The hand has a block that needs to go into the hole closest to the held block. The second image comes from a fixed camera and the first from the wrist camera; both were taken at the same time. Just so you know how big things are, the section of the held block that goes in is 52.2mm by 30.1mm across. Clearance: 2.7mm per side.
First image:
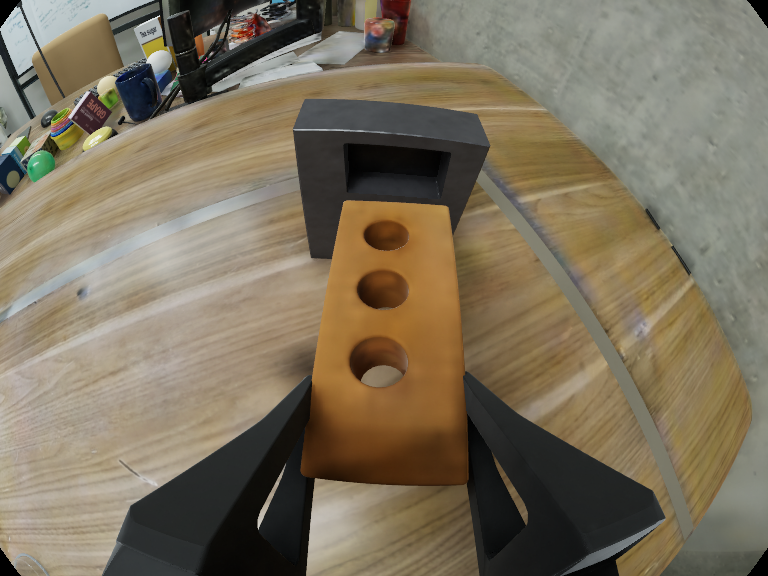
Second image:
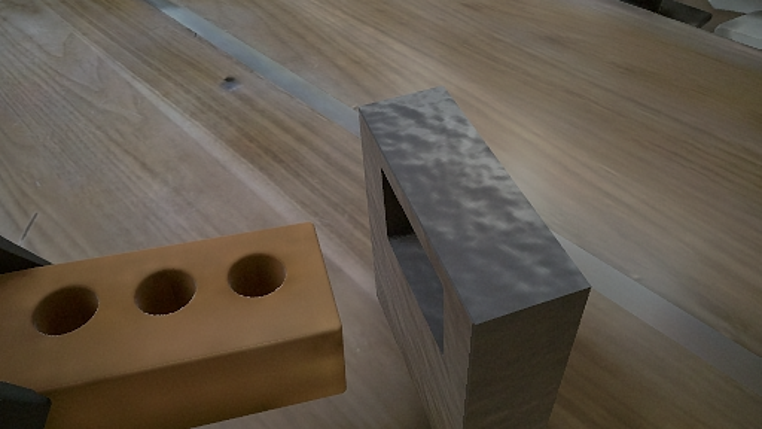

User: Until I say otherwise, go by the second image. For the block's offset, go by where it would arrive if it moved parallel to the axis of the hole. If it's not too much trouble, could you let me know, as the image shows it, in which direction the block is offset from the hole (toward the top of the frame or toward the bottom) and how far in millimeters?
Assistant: Toward the bottom of the frame, 6.0 mm
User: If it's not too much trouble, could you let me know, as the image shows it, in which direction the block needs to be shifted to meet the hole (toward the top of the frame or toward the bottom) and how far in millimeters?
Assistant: Toward the top of the frame, 6.0 mm
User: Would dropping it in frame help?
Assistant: No
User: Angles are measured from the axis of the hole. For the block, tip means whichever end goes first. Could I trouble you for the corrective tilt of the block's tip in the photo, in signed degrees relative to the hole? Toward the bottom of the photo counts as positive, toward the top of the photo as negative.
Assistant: -6°
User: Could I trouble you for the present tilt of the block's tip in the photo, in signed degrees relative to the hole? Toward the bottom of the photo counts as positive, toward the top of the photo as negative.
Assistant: +6°
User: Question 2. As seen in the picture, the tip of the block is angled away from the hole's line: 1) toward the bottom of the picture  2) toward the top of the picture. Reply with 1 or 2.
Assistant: 1
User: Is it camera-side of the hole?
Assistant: No.
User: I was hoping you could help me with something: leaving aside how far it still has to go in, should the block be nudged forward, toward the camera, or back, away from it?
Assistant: forward
